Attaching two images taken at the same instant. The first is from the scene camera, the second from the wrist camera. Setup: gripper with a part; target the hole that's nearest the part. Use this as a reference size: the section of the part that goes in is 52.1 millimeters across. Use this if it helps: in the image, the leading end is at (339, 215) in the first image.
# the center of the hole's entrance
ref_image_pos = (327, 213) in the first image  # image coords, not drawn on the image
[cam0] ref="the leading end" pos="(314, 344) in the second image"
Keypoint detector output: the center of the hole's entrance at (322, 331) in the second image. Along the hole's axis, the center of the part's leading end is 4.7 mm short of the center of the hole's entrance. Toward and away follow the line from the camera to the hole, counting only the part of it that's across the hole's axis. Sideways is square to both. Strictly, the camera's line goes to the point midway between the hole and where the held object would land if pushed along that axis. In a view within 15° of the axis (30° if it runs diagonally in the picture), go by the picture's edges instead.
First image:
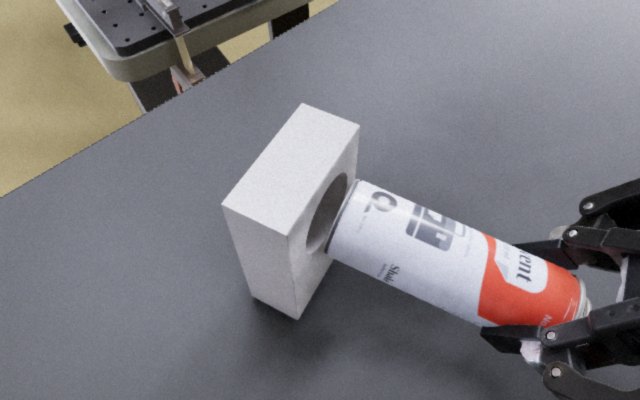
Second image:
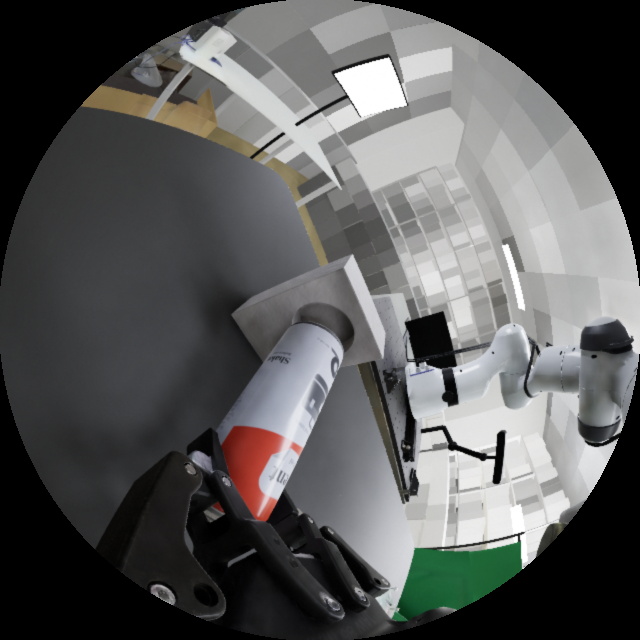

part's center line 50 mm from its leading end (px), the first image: (413, 249)
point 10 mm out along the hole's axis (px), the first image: (342, 220)
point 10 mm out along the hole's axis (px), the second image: (318, 338)
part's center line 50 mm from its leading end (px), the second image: (288, 392)
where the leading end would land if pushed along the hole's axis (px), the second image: (316, 341)
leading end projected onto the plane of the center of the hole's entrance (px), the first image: (333, 212)
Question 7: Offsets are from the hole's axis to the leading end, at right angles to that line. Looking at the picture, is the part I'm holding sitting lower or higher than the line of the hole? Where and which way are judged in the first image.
higher
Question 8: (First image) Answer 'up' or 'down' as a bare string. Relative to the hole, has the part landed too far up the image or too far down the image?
up
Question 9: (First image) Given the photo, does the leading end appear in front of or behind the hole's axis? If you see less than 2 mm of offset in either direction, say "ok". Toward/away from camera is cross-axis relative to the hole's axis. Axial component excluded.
behind
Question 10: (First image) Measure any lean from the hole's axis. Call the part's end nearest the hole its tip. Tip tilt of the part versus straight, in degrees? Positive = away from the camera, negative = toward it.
-8°
